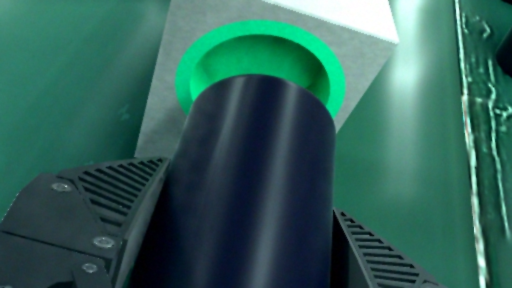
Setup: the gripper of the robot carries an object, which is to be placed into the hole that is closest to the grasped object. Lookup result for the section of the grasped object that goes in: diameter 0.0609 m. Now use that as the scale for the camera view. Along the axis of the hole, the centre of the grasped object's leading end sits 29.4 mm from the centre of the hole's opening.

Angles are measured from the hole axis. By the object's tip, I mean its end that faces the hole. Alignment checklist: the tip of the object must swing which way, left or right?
left
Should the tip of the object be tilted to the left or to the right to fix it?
The tip should be tilted to the left.
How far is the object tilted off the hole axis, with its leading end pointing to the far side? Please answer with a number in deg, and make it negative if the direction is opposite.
+2
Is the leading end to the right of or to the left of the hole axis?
right
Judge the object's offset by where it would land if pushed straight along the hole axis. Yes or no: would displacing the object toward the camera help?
No
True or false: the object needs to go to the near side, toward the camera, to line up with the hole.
False
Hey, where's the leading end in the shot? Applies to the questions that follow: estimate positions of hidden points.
(261, 132)
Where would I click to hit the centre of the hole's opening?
(259, 92)
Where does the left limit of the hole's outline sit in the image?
(190, 89)
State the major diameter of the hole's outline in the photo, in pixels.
140
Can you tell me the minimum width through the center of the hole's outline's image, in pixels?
105
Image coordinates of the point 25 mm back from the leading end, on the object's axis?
(252, 178)
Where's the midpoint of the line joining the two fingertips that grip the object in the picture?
(241, 211)
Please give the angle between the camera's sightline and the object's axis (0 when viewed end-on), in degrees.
45
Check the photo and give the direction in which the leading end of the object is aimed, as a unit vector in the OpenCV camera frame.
[0.15, -0.71, 0.69]
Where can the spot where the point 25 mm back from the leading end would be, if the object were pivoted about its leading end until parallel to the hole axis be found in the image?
(259, 180)
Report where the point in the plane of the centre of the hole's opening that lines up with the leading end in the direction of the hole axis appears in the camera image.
(263, 85)
